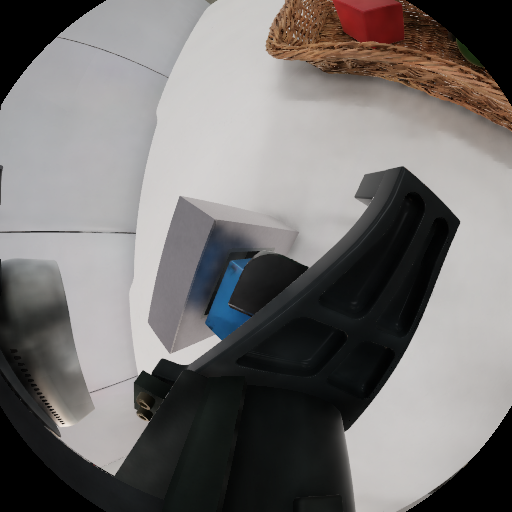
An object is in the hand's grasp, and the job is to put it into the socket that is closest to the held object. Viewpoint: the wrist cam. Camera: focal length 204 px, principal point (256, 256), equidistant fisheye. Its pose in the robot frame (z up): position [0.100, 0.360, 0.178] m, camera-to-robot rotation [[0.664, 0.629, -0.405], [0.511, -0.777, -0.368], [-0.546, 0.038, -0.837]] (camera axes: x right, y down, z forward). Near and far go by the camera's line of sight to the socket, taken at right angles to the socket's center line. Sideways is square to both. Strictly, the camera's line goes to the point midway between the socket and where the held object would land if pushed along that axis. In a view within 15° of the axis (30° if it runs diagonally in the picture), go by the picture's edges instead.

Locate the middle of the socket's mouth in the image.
(240, 281)
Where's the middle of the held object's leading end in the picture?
(240, 287)
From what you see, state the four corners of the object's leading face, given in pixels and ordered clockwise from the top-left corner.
(229, 259), (273, 255), (247, 305), (204, 323)
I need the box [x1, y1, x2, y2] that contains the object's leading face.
[204, 255, 273, 323]
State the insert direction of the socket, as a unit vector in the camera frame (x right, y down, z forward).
[-0.73, -0.52, 0.45]
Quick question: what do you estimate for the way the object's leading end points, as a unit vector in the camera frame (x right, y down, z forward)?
[-0.73, -0.51, 0.46]
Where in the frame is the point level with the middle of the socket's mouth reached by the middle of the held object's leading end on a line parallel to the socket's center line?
(235, 283)
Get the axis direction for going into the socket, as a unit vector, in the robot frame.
[-0.99, -0.13, 0.00]
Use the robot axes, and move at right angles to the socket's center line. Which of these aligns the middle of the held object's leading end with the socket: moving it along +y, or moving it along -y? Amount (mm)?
+y, 0.9 mm
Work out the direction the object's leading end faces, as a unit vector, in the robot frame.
[-0.99, -0.15, 0.00]
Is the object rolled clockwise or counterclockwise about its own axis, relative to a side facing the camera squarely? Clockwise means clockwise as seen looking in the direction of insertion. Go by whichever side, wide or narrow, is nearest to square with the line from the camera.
Counterclockwise
